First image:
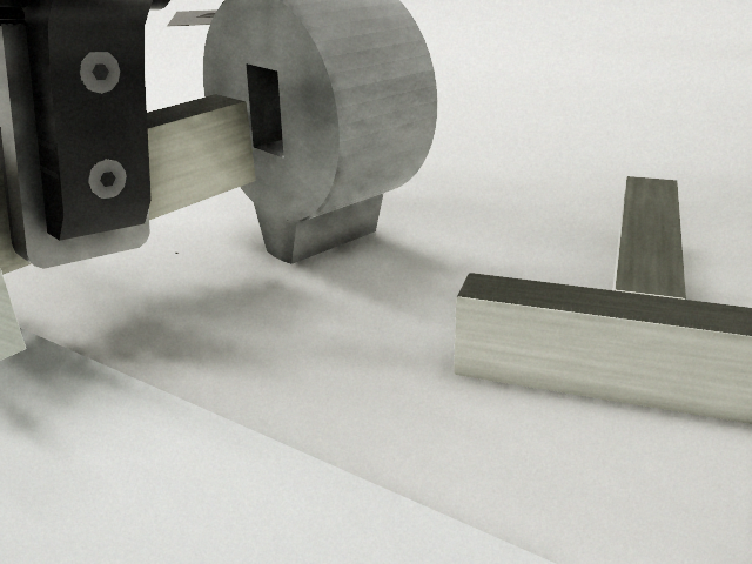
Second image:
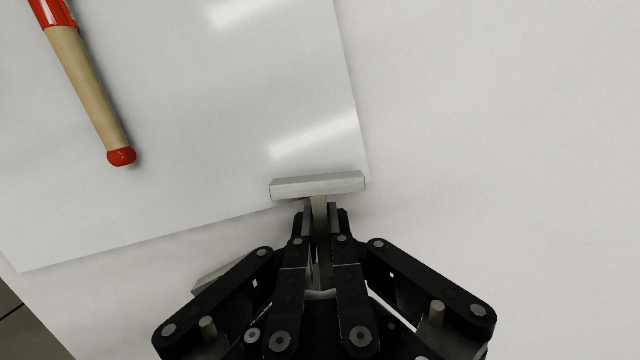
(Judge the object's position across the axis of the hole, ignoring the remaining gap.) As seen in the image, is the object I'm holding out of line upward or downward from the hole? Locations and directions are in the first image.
downward

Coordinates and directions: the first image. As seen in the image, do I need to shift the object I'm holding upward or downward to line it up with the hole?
upward

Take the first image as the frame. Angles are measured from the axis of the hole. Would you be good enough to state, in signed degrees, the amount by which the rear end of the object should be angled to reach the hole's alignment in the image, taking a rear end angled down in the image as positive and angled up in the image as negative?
-3°

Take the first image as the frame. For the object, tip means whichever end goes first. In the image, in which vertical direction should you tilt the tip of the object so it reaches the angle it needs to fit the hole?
Down

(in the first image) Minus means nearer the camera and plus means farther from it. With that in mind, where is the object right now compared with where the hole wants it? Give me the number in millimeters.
+1 mm

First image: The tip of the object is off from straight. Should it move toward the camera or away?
toward

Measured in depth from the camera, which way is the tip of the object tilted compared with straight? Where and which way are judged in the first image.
Away from the camera

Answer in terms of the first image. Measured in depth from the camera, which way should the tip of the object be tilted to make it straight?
Toward the camera
